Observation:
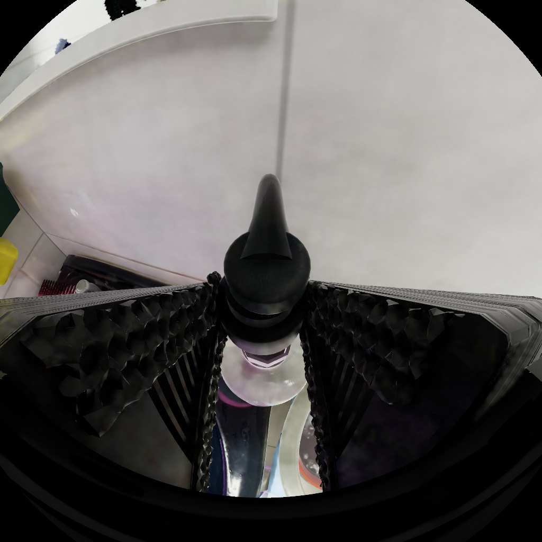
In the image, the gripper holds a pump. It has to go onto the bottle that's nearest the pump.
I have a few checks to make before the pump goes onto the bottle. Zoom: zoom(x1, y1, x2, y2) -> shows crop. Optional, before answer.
zoom(160, 200, 370, 410)
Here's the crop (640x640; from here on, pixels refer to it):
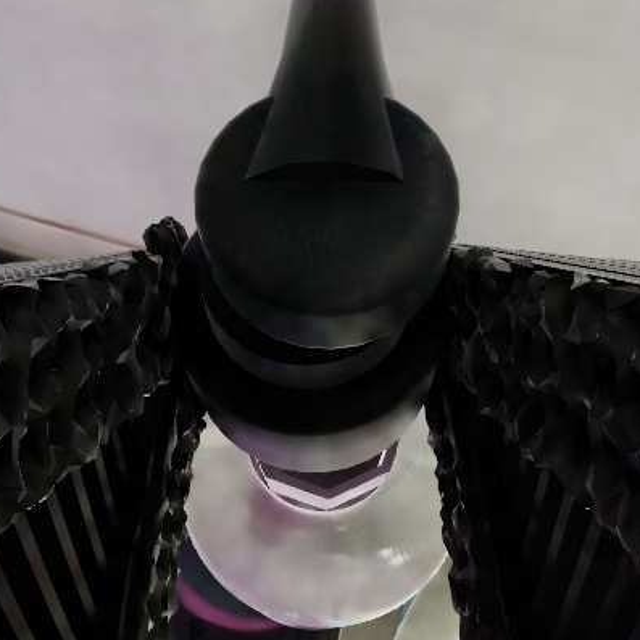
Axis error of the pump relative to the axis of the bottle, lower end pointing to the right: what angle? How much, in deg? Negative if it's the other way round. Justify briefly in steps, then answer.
Lower end at [312, 351]
30 mm back along its center line: [307, 233]
If it were straight, that would be at [314, 234]
The difference has a component of 6.8 px to the left
At about 11.52 px/mm, that's 6.8 / 11.52 = 0.6 mm
Its top leans asin(0.6 / 30) = 1° that way, so its lower end points to the right
Answer: 1
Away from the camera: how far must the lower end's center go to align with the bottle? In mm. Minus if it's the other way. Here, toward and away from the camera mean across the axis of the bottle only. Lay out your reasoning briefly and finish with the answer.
Lower end at [312, 351], bottle at [323, 415]
Gap along the axis ≈ 19.9 mm
Pushed straight on, it lands at [312, 395]
Its miss has a component of 20.1 px further from the camera
Scale that way ≈ 6.33 px/mm
Offset = 20.1 / 6.33 = 3.2 mm
Answer: -3.2
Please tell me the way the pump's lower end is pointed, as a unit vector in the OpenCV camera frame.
[-0.02, 0.51, 0.86]
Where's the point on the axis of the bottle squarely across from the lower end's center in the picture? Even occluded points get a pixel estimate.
[326, 376]
